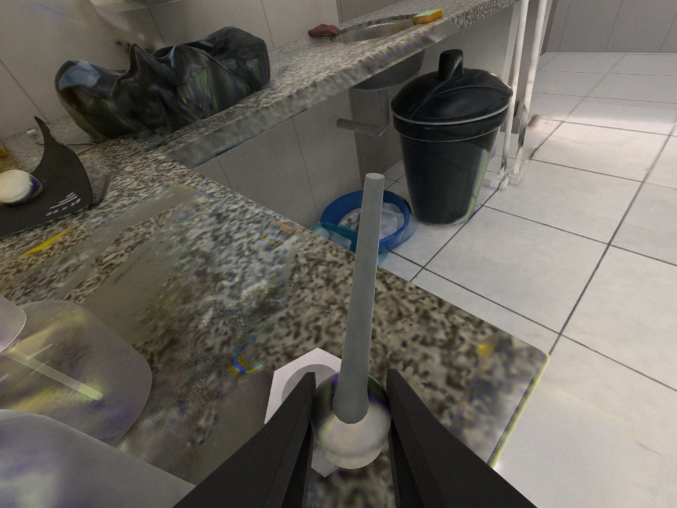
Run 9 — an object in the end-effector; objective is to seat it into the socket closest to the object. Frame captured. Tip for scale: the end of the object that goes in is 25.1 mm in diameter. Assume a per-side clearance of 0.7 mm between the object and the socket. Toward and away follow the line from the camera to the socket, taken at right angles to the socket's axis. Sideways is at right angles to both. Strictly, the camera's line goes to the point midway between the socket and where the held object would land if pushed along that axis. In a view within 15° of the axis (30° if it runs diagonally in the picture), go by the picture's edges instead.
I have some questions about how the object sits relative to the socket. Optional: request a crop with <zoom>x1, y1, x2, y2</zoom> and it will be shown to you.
<zoom>230, 148, 590, 508</zoom>
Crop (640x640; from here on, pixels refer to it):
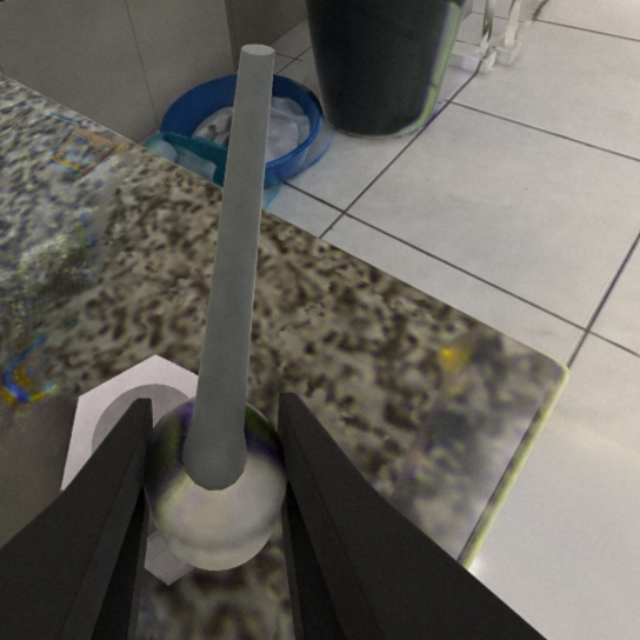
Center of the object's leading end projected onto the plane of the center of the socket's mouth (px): (220, 509)
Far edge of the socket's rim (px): (126, 391)
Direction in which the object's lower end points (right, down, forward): [0.03, 0.67, 0.74]
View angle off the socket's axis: 27°
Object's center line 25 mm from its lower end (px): (214, 452)
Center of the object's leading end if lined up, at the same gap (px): (137, 420)
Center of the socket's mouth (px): (147, 437)

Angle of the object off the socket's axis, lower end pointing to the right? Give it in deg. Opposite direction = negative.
-5

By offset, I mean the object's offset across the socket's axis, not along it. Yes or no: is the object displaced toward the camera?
Yes

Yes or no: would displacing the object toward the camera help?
No
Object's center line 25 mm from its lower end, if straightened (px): (193, 441)
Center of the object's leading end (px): (214, 493)

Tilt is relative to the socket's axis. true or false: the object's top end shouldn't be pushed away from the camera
false
